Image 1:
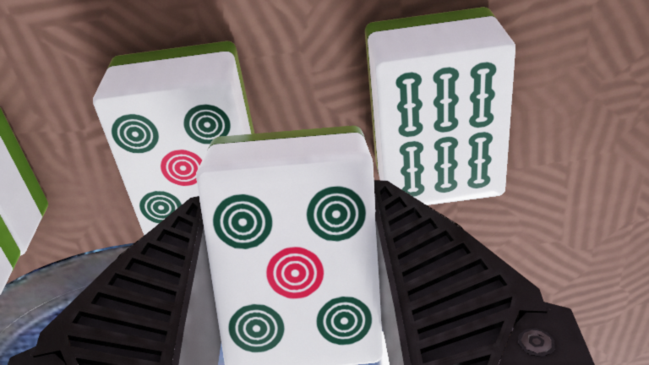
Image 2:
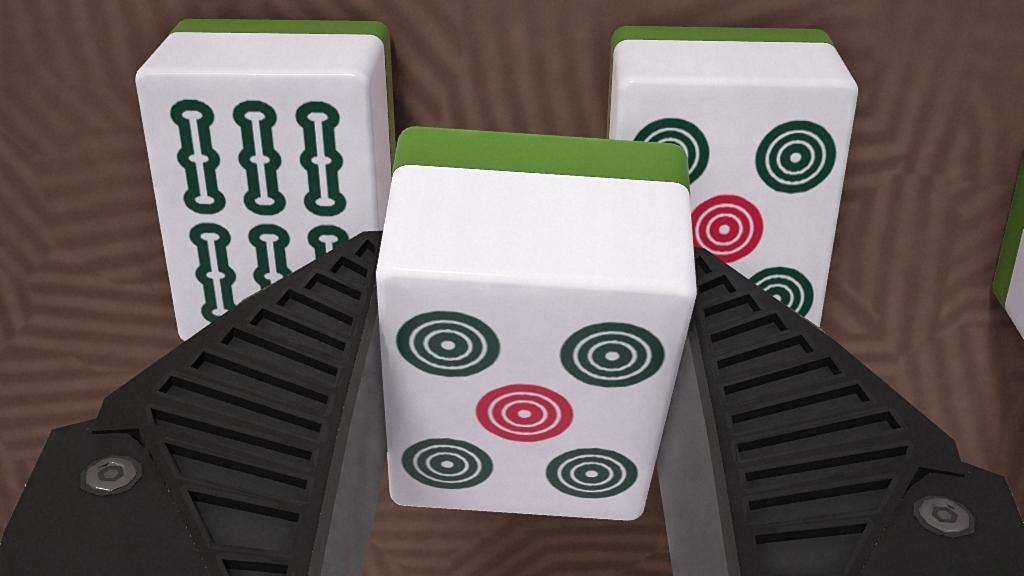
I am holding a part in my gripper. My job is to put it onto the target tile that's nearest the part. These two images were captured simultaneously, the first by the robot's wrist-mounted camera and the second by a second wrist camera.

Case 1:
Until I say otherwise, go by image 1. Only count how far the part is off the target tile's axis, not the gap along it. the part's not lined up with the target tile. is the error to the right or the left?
to the right
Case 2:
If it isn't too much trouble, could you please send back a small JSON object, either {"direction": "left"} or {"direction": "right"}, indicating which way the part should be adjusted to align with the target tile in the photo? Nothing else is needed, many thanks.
{"direction": "left"}
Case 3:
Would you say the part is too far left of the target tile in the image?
No
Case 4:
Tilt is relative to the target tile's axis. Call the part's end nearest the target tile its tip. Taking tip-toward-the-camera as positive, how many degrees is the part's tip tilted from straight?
-17 degrees
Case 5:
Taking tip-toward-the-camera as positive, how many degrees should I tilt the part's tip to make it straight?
17 degrees
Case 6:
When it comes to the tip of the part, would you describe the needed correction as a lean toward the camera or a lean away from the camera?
Toward
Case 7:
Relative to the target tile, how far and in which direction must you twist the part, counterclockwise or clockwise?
Twist it 3° counterclockwise.
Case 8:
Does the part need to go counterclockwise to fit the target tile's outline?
Yes
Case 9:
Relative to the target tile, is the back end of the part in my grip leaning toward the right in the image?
No
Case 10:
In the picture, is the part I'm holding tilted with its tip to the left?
No
